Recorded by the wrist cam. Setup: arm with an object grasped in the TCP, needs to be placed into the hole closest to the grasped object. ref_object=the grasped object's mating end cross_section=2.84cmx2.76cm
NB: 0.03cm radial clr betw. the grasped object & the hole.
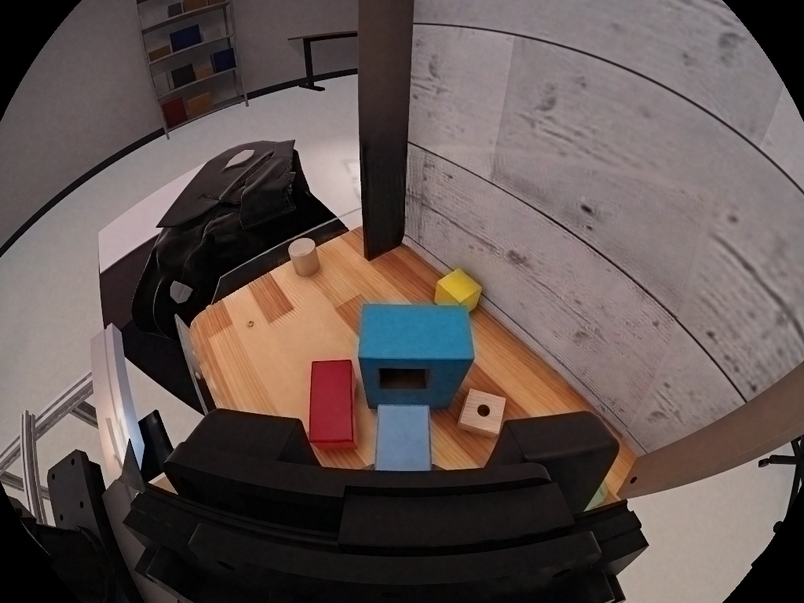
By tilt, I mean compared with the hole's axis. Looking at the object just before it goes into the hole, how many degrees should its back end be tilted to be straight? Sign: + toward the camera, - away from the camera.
-13°
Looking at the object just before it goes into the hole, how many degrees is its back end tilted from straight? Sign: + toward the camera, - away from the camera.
+13°
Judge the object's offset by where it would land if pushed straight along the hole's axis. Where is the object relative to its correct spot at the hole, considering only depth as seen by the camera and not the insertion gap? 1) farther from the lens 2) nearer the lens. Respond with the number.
1
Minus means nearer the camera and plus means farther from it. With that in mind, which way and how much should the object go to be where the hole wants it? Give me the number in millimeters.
-6.7 mm
